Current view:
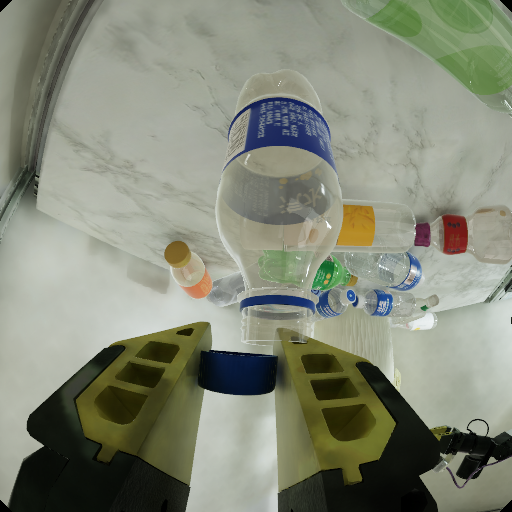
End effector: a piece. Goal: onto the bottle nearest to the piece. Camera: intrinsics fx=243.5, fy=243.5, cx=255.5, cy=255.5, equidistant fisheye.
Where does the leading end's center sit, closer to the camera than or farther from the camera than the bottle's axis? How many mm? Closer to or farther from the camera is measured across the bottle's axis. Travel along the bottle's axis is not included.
Can't tell exactly from this view: somewhere between 10.0 mm closer and 4.0 mm farther. A closer look or another angle would help.
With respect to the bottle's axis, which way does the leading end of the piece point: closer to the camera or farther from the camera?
closer
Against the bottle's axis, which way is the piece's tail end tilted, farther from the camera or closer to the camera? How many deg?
4 degrees farther
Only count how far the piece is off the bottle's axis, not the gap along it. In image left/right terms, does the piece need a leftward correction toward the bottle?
No
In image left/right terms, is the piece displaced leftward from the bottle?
Yes
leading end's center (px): x=237, y=353
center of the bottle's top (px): x=276, y=344
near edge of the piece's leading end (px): x=234, y=354
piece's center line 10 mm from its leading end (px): x=235, y=380
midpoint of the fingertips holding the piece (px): x=239, y=336
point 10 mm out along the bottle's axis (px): x=274, y=371
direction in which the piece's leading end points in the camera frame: [0.07, -0.93, 0.36]
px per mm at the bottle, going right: 2.8
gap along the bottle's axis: 4.4 mm
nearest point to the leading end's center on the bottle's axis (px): x=275, y=356
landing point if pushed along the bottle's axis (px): x=238, y=341
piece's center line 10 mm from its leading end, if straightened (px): x=235, y=381
